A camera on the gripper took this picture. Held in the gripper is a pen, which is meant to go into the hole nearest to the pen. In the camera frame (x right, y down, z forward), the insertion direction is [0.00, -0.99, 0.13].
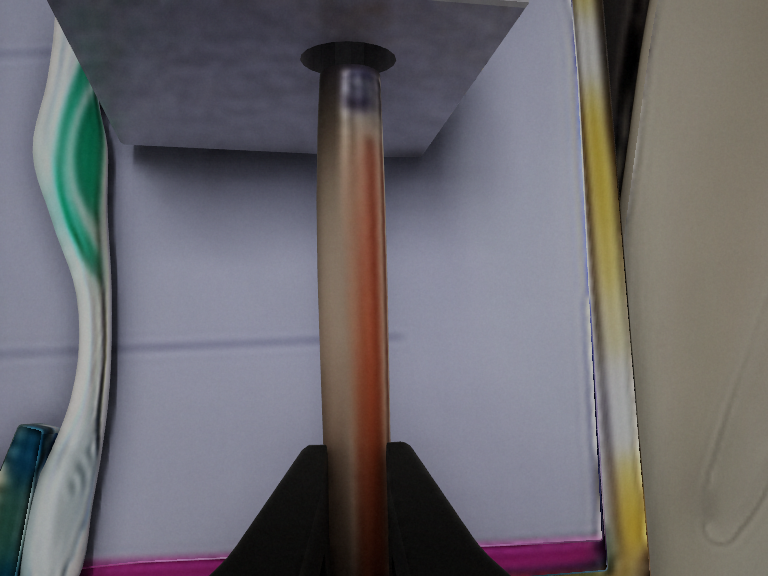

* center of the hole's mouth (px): [348, 60]
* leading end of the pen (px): [349, 74]
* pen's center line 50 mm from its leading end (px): [356, 402]
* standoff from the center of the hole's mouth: 3.2 mm
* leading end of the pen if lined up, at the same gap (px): [348, 79]
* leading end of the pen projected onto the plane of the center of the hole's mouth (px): [349, 55]

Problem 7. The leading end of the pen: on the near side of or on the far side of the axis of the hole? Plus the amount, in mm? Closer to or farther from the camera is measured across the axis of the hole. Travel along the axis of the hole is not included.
near side, 1.9 mm

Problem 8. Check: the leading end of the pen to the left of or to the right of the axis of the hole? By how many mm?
right, 0.3 mm

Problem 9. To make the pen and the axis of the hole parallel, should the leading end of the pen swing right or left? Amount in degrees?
right, 1 degree

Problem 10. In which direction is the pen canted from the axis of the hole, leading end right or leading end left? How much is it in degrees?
left, 1 degree
